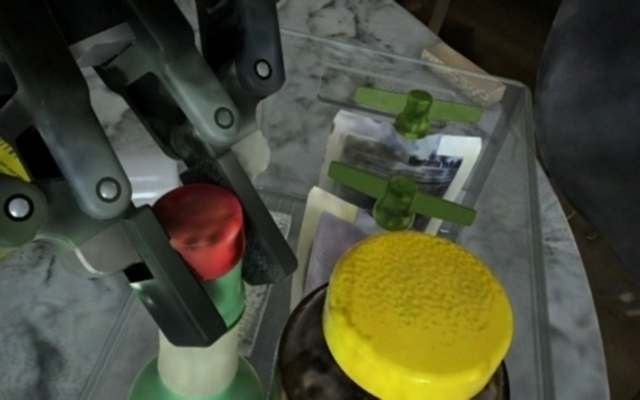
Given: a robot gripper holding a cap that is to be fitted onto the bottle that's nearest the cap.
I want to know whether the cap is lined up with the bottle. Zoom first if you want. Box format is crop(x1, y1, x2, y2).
crop(120, 190, 290, 360)
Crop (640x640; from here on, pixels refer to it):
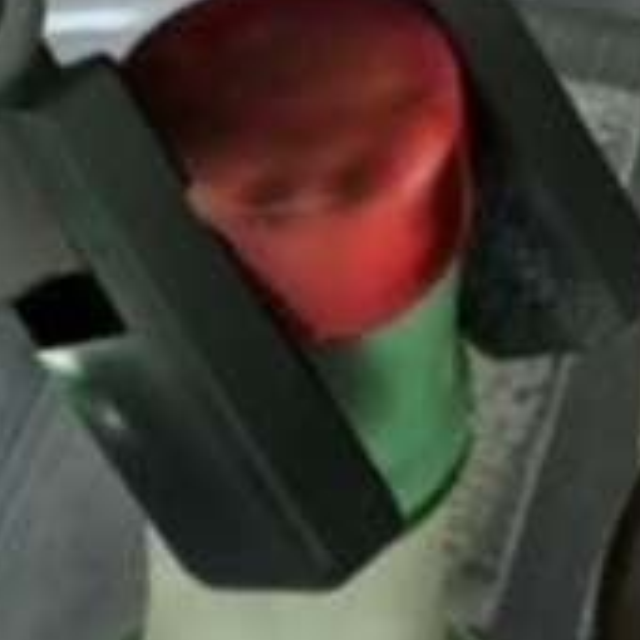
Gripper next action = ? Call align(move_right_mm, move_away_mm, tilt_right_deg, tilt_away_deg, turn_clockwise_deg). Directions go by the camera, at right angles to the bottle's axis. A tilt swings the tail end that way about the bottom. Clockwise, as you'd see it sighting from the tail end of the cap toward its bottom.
align(0.3, 2.6, 8, -7, 0)
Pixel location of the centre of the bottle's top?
x=307, y=218
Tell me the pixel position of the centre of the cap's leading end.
x=303, y=221
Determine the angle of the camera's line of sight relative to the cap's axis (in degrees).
48
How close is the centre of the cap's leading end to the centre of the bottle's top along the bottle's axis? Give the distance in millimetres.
2.8 mm
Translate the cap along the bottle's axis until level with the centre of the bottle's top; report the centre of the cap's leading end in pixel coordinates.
x=303, y=247
